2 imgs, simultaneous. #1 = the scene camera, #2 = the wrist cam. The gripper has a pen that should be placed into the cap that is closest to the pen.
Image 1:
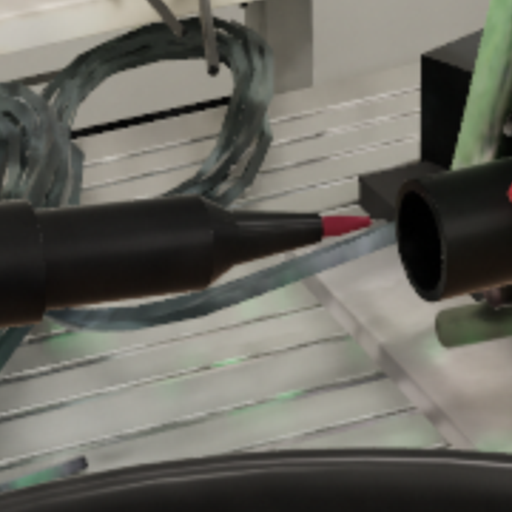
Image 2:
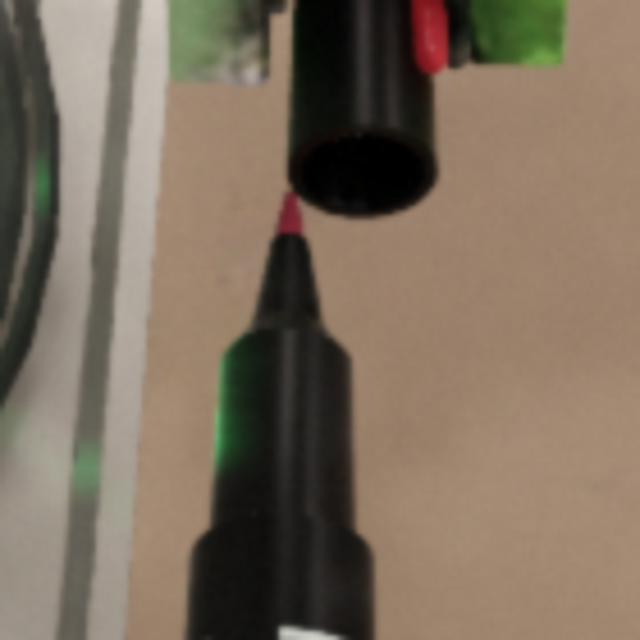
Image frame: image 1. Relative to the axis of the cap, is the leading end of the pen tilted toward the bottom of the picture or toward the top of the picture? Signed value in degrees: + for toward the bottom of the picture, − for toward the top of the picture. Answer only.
6

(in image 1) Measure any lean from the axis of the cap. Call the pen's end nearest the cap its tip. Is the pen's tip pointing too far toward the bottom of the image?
Yes

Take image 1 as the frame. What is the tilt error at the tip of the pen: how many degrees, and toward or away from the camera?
4° away from the camera

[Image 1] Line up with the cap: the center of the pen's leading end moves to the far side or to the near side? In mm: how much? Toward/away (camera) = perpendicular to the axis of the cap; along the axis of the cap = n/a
4.3 mm to the near side

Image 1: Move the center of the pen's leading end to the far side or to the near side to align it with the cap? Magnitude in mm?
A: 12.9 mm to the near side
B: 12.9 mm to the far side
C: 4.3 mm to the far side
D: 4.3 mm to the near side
D

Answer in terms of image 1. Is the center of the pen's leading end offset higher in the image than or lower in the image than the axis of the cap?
Higher

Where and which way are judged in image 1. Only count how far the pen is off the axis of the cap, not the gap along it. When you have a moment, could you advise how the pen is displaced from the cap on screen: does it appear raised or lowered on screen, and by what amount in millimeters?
Raised, 2.7 mm
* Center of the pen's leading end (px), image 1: (371, 221)
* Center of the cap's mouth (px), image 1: (419, 241)
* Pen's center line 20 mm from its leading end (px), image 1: (154, 247)
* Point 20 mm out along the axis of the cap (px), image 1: (196, 294)
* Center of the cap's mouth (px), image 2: (362, 173)
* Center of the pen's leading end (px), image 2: (290, 194)
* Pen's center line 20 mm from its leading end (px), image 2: (285, 418)
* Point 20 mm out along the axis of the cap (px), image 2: (363, 414)
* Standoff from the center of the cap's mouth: 2.2 mm
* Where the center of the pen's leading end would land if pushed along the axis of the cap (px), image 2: (291, 169)
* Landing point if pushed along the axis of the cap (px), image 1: (395, 215)
